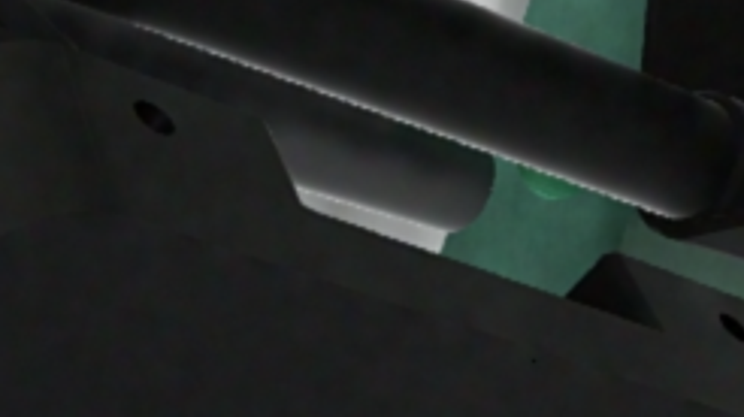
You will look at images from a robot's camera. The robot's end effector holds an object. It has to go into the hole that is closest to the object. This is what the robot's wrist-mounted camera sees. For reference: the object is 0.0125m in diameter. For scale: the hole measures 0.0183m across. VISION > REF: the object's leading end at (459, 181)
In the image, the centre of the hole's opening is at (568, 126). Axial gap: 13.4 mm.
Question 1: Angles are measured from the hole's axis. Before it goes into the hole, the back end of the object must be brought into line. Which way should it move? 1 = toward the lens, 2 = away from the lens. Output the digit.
2

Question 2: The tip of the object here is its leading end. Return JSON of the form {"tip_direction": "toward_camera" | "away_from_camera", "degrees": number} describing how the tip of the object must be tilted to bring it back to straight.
{"tip_direction": "toward_camera", "degrees": 3}
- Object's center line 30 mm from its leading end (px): (269, 120)
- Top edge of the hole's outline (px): (595, 55)
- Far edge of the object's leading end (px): (426, 168)
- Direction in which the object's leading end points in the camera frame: [0.74, 0.24, 0.63]
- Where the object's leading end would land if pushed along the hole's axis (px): (540, 209)
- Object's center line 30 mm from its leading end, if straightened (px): (261, 113)
